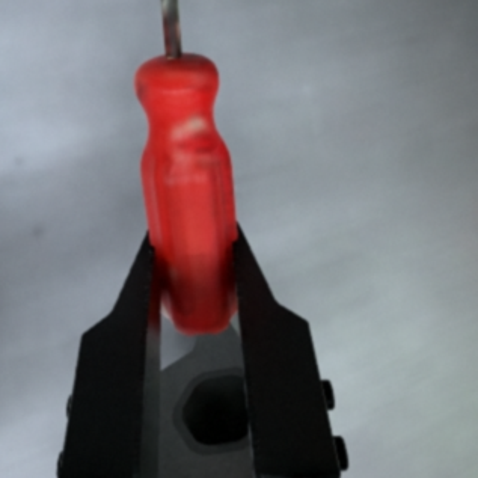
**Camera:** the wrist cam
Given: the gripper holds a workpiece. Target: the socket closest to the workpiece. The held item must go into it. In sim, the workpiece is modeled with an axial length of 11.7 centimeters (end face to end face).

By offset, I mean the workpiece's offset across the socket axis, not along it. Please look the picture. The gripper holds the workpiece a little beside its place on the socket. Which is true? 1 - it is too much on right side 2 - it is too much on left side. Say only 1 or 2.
1
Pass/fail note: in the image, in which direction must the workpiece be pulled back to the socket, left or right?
Left
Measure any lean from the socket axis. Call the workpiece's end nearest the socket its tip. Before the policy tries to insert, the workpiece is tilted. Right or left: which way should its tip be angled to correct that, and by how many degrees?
Right, 8 degrees
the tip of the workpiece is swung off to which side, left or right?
left
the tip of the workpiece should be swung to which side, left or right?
right
